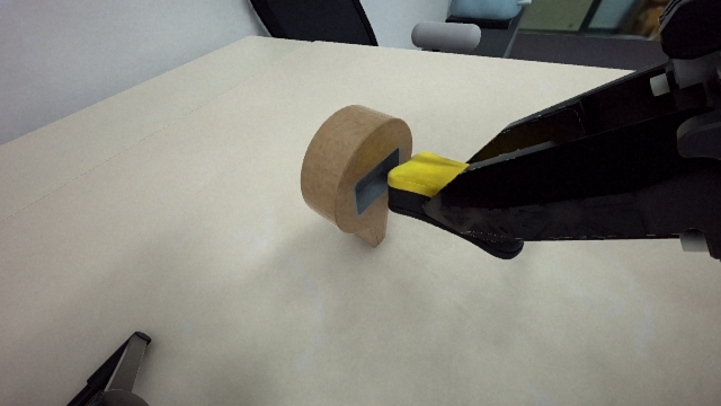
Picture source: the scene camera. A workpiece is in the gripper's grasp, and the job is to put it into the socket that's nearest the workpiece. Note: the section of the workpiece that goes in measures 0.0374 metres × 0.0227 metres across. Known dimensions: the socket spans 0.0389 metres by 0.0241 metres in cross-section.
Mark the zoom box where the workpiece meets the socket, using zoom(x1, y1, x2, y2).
zoom(320, 110, 450, 240)
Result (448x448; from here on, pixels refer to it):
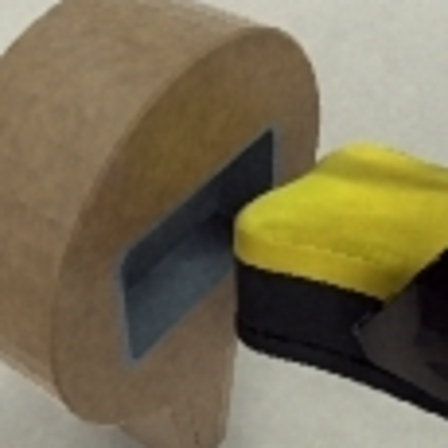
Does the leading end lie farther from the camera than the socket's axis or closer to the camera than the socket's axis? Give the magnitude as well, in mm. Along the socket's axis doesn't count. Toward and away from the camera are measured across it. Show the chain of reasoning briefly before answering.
Leading end at x=284, y=234, socket at x=204, y=244
Gap along the axis ≈ 7.2 mm
Pushed straight in, it lands at x=249, y=217
Its miss has a component of 28.2 px farther from the camera
Scale that way ≈ 2.58 px/mm
Offset = 28.2 / 2.58 = 10.9 mm
Final answer: 10.9 mm farther
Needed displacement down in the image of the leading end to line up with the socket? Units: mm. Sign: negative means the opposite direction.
7.3
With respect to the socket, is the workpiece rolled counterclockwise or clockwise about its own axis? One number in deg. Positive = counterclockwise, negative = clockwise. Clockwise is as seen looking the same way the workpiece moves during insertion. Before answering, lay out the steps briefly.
Across its leading end, its midline runs from x=284, y=290 to x=284, y=173
Matched to the socket, that would run from x=290, y=284 to x=276, y=179
So it's rolled about 11° clockwise
Final answer: -11
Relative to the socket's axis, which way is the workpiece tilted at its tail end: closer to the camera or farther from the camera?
Closer
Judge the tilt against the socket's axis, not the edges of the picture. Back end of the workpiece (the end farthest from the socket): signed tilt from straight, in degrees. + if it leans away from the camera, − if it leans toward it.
-9°
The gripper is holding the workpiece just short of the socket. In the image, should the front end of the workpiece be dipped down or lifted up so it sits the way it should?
up
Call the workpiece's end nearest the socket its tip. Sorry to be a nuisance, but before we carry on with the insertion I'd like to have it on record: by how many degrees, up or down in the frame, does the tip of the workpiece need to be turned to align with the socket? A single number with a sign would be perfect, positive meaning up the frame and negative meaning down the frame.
+7°
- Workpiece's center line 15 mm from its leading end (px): x=363, y=260
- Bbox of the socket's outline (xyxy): [117, 122, 275, 365]
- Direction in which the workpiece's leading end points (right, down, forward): [-0.72, -0.33, 0.61]
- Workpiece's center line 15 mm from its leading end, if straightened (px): x=362, y=272
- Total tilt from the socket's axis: 11°
